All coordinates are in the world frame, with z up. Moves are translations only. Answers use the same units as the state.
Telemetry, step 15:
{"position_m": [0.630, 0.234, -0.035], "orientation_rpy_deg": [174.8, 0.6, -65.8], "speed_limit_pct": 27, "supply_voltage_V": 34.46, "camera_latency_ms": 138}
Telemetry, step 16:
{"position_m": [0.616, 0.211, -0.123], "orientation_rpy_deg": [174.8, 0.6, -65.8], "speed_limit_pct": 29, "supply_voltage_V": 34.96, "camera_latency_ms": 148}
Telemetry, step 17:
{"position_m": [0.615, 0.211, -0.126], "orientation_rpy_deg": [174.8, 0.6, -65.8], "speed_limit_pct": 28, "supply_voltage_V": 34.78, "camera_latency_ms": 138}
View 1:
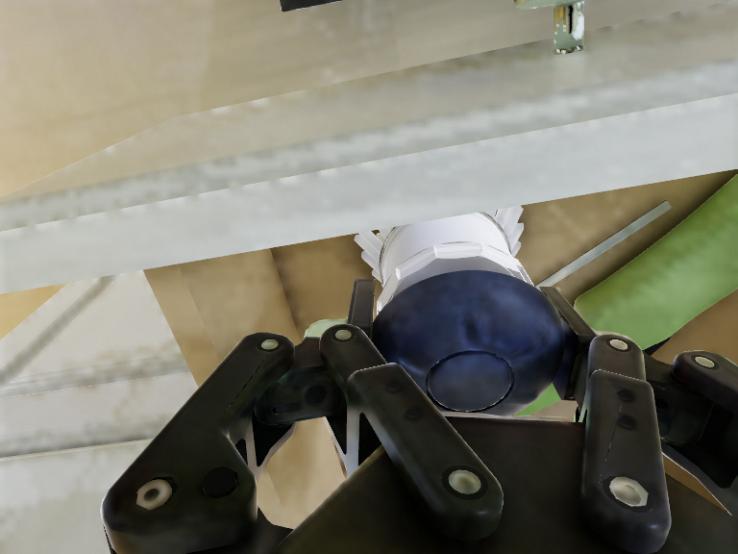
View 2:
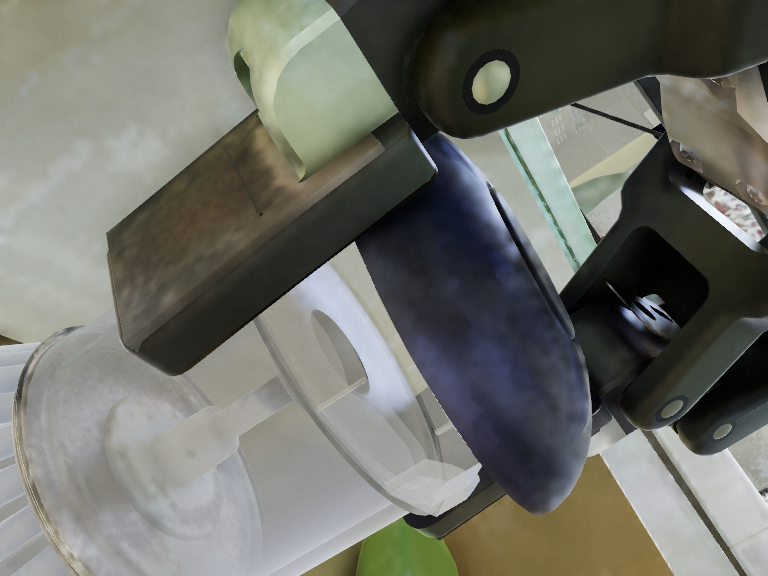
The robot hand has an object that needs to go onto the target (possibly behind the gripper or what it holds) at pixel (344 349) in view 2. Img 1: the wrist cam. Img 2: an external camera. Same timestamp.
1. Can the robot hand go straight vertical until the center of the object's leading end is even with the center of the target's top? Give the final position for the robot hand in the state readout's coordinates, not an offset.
[0.615, 0.211, -0.141]

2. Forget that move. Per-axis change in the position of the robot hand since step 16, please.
[-0.001, 0.000, -0.003]
